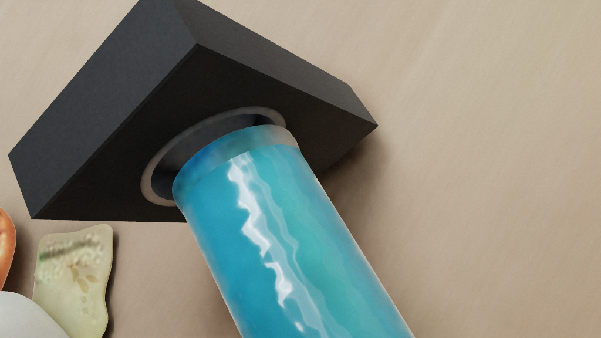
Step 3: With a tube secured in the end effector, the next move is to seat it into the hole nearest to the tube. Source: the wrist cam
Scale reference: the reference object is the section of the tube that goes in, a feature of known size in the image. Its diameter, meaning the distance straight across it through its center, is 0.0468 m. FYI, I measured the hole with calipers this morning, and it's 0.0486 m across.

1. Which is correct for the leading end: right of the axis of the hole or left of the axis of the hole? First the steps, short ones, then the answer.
Leading end at [233, 165], hole at [217, 159]
Gap along the axis ≈ 5.0 mm
Pushed straight in, it lands at [227, 154]
Its miss has a component of 11.5 px right
Scale that way ≈ 2.84 px/mm
Offset = 11.5 / 2.84 = 4.0 mm
Answer: Right
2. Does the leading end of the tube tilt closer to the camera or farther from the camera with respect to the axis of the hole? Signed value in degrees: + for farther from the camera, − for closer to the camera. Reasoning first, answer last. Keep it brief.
Leading end at [233, 165]
50 mm back along its center line: [301, 289]
If it were straight, that would be at [303, 289]
The difference has a component of 0.8 px closer to the camera
At about 0.63 px/mm, that's 0.8 / 0.63 = 1.3 mm
Its tail end leans asin(1.3 / 50) = 1° that way, so its leading end points farther from the camera
Answer: +1
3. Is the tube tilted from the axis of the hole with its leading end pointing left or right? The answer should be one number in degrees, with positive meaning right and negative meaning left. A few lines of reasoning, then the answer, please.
Leading end at [233, 165]
50 mm back along its center line: [301, 289]
If it were straight, that would be at [303, 289]
The difference has a component of 2.2 px left
At about 3.19 px/mm, that's 2.2 / 3.19 = 0.7 mm
Its tail end leans asin(0.7 / 50) = 1° that way, so its leading end points right
Answer: +1
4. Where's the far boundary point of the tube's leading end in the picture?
[246, 189]
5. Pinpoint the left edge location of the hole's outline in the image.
[155, 193]
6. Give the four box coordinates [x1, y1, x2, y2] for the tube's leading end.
[170, 121, 291, 204]
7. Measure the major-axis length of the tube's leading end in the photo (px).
133
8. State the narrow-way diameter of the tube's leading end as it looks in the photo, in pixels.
61
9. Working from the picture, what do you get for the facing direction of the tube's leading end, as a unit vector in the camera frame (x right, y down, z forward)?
[-0.48, -0.78, 0.40]
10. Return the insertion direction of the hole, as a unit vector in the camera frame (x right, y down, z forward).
[-0.49, -0.79, 0.38]
